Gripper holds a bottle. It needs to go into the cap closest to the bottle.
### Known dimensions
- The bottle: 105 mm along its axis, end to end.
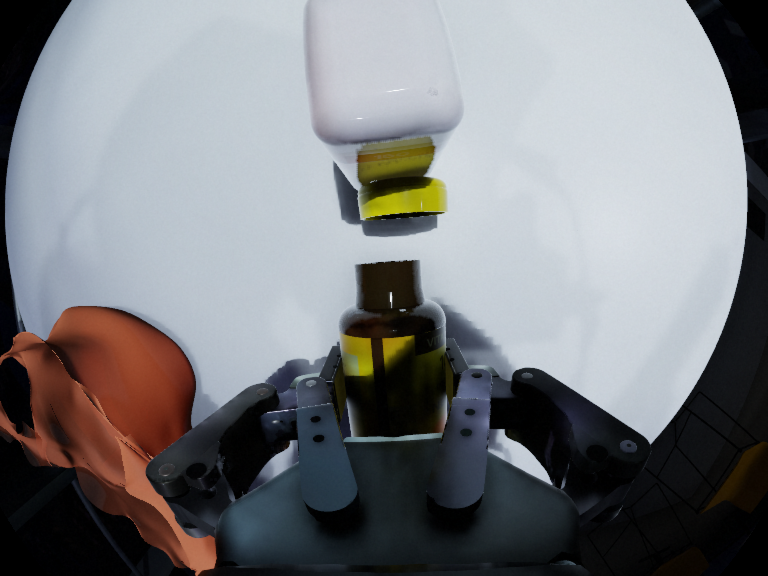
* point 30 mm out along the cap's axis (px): (410, 281)
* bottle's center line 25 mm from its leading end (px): (391, 315)
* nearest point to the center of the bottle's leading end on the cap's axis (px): (408, 260)
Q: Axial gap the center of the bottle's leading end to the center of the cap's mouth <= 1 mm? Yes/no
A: no
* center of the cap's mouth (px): (404, 215)
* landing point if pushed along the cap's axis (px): (383, 217)
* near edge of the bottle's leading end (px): (385, 262)
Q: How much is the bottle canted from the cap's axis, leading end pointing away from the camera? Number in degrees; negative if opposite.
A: +4
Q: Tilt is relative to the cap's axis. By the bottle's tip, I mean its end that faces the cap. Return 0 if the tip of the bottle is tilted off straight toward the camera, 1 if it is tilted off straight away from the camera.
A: 1
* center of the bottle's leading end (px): (387, 261)
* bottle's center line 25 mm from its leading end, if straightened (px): (391, 314)
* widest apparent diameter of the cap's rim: 81 px
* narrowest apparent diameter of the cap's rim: 5 px
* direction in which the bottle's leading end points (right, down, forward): [-0.07, -0.99, -0.10]
